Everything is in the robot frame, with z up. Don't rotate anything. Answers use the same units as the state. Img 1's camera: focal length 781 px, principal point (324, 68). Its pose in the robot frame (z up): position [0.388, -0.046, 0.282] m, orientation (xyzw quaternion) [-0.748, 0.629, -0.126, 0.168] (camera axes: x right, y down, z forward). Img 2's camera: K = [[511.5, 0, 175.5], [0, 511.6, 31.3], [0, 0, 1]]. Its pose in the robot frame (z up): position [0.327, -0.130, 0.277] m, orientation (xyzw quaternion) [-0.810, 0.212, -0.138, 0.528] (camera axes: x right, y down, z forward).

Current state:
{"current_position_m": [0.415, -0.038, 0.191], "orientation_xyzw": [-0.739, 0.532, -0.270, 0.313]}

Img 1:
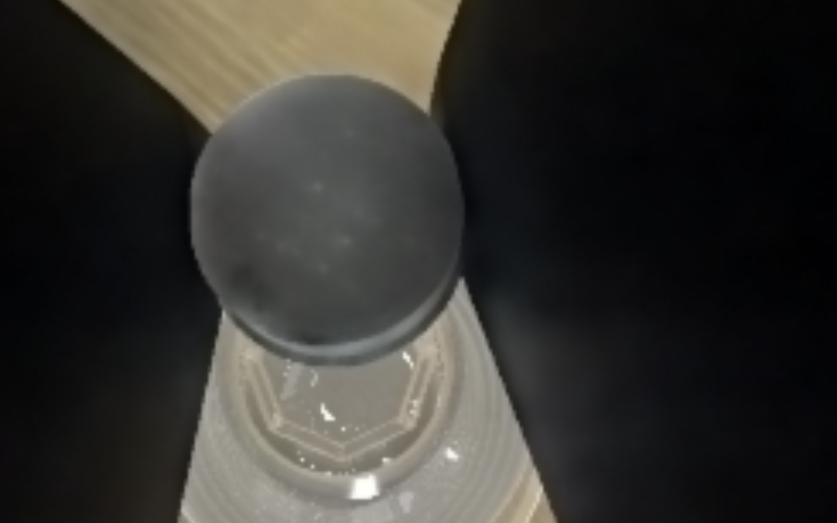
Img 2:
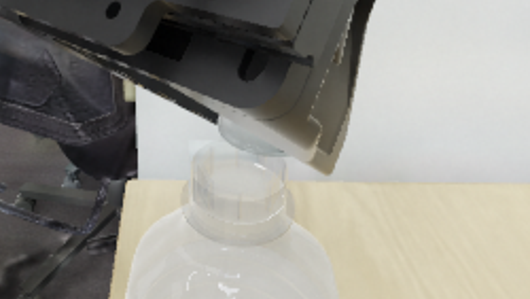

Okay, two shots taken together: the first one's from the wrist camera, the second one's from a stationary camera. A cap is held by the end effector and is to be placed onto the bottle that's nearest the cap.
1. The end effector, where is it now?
[0.415, -0.038, 0.191]

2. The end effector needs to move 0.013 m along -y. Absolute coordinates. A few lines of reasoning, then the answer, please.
Now at [0.415, -0.038, 0.191]
Move by [0.000, -0.013, 0.000]
x: 0.415 + 0.000 = 0.415
y: -0.038 - 0.013 = -0.051
z: 0.191 + 0.000 = 0.191
Answer: [0.415, -0.051, 0.191]

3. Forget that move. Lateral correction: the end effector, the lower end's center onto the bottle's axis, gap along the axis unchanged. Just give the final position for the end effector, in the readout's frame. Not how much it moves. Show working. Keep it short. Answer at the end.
Now at [0.415, -0.038, 0.191]
Move by [-0.012, -0.003, 0.000]
x: 0.415 - 0.012 = 0.403
y: -0.038 - 0.003 = -0.041
z: 0.191 + 0.000 = 0.191
Answer: [0.403, -0.041, 0.191]
